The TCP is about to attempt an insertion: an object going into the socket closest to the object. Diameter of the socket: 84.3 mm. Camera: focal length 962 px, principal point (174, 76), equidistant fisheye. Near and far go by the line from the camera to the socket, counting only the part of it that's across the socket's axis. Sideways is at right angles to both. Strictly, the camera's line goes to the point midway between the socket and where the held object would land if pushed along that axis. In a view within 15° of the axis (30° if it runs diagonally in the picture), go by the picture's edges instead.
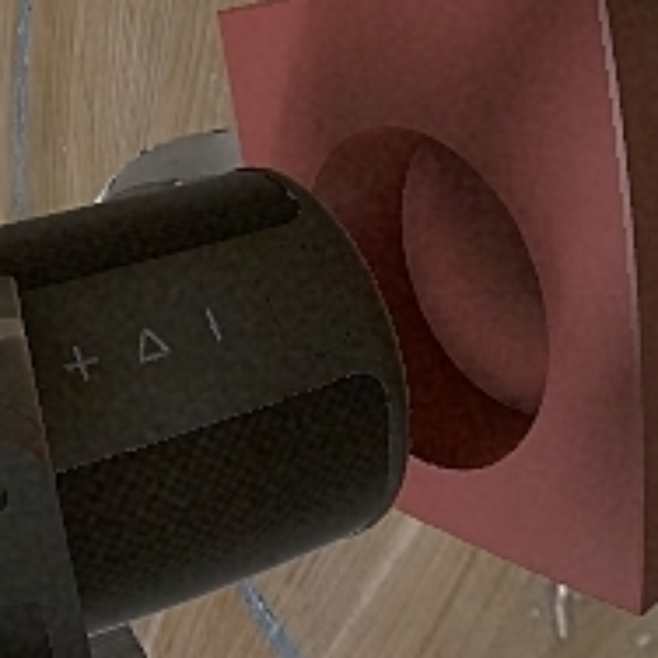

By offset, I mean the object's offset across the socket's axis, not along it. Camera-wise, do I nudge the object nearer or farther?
farther
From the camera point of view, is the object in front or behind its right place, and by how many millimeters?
In front, 4 mm
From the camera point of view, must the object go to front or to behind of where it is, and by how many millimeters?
To behind, 4 mm
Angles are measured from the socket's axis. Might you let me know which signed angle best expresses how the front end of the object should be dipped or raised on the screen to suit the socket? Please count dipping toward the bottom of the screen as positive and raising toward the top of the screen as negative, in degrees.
-2°
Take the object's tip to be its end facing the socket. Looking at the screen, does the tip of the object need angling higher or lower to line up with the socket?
Higher
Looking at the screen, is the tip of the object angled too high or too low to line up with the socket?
Too low
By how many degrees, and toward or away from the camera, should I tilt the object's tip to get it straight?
4 degrees, away from the camera.
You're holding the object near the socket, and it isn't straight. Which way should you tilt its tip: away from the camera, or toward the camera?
away
